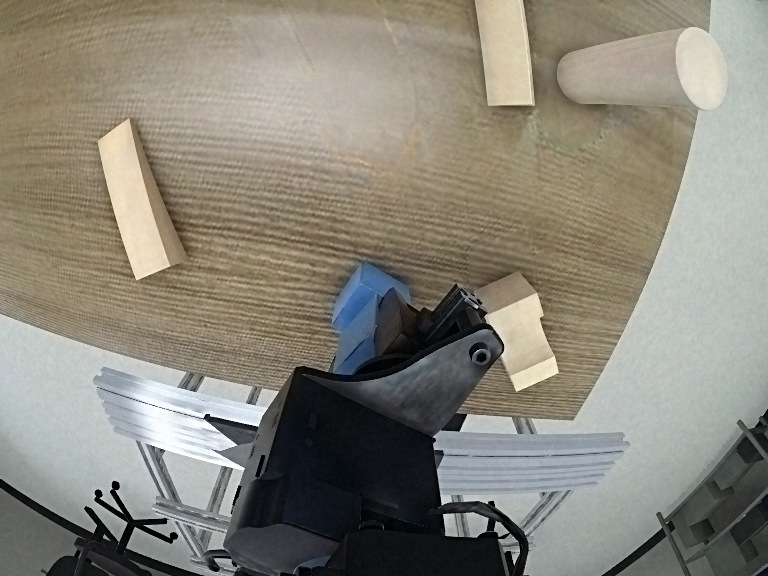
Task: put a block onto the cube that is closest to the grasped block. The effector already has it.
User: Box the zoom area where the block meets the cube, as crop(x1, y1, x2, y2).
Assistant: crop(300, 240, 460, 400)
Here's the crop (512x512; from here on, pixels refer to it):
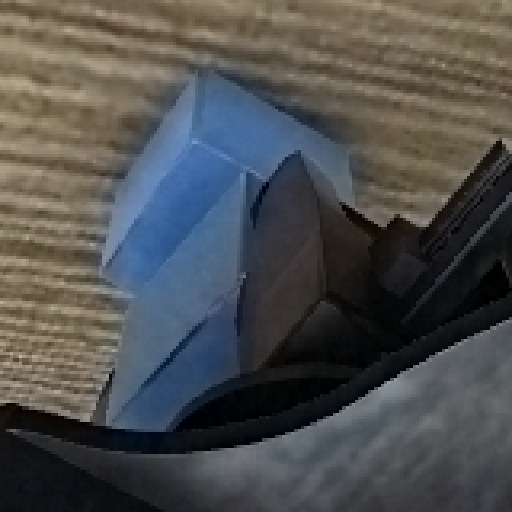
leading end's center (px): (261, 294)
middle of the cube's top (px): (227, 255)
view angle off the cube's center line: 31 degrees
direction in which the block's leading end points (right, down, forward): [0.00, -0.42, 0.91]
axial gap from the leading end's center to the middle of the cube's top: 11 mm
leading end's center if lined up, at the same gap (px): (225, 292)
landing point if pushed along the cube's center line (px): (261, 256)

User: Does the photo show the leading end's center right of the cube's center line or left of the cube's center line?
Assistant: right

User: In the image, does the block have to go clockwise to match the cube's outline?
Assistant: No.

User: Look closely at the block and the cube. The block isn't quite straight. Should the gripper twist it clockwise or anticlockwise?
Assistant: anticlockwise
